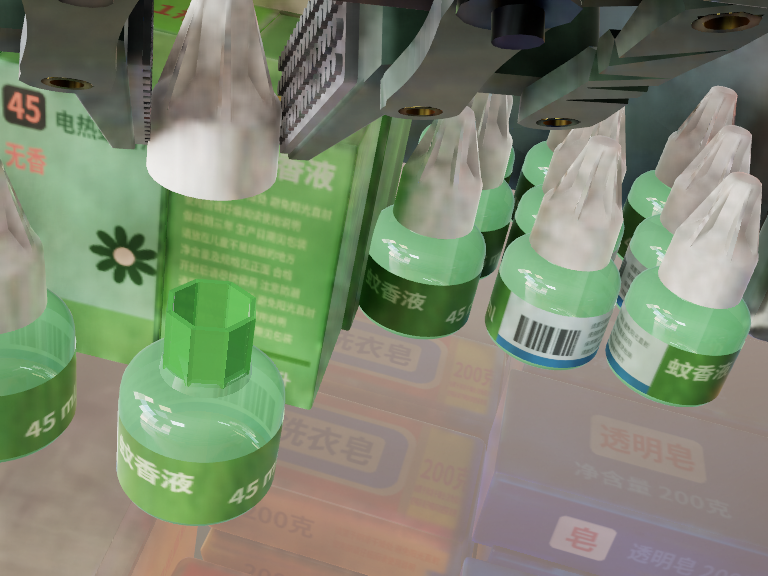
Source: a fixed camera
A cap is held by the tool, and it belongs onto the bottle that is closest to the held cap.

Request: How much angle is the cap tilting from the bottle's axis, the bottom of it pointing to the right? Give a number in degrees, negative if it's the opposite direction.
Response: 1

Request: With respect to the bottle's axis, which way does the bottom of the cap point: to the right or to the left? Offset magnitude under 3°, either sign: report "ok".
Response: ok

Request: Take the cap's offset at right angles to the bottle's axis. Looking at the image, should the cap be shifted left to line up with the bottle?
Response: No

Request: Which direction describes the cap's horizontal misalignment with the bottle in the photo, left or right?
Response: Left

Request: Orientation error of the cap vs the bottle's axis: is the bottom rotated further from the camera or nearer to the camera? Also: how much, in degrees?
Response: further, 1°

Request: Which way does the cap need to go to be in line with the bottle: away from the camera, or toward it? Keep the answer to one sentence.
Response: It needs to go toward the camera.

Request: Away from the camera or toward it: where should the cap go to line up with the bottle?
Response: Toward it

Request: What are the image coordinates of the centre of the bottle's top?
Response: (212, 304)

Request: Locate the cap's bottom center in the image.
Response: (212, 169)

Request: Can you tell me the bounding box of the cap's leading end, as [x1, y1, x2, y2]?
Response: [146, 140, 275, 201]

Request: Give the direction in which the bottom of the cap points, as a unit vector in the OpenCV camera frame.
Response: [-0.17, 0.81, 0.56]

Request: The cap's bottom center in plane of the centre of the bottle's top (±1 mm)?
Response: no

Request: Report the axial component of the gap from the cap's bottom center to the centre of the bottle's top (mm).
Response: 33.5 mm

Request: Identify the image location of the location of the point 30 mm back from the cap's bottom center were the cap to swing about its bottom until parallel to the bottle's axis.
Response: (224, 30)

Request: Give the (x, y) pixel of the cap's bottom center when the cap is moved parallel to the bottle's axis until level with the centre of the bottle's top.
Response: (201, 298)

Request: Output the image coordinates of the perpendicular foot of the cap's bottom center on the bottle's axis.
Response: (224, 175)
